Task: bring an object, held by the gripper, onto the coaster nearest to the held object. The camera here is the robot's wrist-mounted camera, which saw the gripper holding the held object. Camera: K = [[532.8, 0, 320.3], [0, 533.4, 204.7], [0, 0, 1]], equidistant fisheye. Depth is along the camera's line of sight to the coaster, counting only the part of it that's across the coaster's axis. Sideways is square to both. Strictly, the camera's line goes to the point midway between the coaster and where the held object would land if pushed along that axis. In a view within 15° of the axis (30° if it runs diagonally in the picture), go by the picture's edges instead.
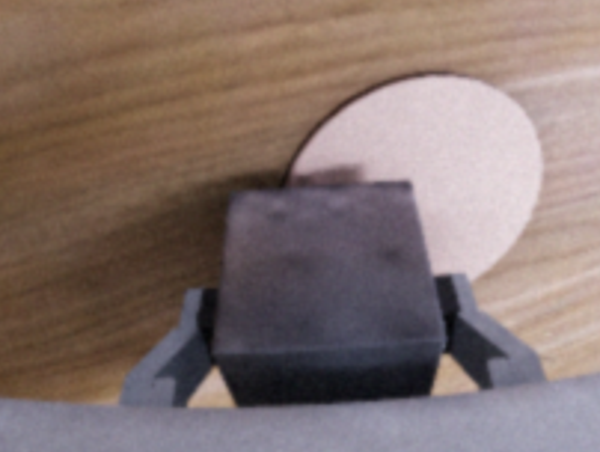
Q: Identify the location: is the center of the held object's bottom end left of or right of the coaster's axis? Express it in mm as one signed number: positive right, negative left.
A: -33.8

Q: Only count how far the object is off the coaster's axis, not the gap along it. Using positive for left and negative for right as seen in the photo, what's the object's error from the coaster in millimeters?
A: +33.8 mm

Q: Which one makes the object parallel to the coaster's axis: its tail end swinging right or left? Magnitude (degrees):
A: Right, 12°

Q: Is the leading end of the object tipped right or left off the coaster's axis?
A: Right

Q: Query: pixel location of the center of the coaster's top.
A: (420, 210)

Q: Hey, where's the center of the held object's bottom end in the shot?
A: (324, 247)

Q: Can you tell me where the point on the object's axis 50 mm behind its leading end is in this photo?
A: (332, 389)

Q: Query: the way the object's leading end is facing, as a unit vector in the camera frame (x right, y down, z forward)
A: [-0.04, -0.70, 0.71]

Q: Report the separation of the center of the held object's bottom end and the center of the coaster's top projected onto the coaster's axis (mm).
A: 8.4 mm

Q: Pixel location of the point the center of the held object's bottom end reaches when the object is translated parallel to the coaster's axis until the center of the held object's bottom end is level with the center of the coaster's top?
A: (319, 231)

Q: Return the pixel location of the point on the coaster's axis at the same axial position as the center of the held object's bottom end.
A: (428, 225)
